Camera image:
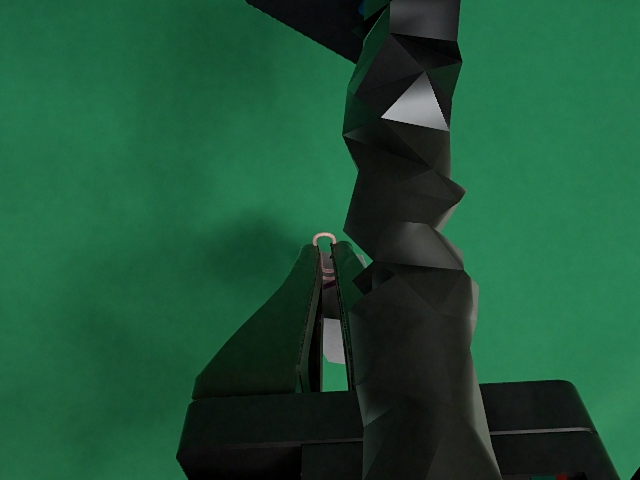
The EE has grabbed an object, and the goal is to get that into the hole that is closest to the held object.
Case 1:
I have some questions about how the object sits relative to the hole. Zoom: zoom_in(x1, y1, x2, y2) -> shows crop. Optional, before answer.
zoom_in(270, 220, 370, 320)
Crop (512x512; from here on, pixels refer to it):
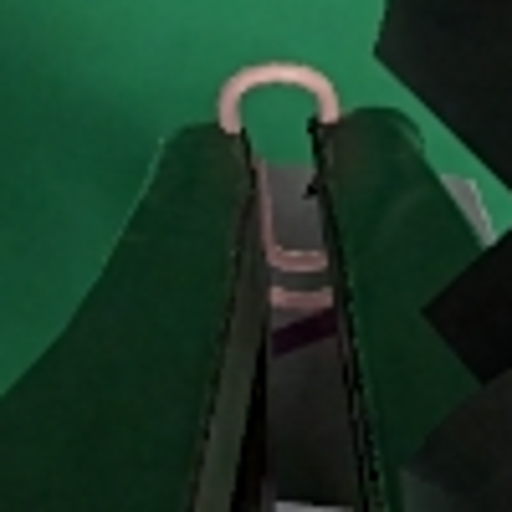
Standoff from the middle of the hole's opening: 0.6 mm
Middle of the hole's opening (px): (316, 328)
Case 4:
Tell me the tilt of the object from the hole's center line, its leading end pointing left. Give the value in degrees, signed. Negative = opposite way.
10
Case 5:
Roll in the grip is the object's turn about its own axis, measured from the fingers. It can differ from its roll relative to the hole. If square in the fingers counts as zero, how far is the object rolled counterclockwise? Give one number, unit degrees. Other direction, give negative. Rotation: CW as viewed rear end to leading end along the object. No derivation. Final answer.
-1
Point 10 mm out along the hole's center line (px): (277, 246)
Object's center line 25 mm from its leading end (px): (287, 98)
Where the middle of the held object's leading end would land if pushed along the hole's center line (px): (311, 310)
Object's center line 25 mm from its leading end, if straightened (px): (205, 85)
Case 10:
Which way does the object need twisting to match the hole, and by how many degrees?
Counterclockwise, 14°
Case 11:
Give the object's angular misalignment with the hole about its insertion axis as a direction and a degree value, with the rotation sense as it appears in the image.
clockwise 14 deg
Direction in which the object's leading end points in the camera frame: [0.07, 0.58, 0.81]
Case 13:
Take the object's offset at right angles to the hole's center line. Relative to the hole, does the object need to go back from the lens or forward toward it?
Forward toward the lens, 1.5 mm.
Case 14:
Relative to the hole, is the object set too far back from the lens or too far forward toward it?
Too far back from the lens, 1.5 mm.
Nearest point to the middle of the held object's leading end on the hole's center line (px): (314, 323)
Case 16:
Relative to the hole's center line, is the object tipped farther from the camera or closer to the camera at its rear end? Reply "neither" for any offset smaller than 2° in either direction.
Closer
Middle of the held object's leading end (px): (309, 306)
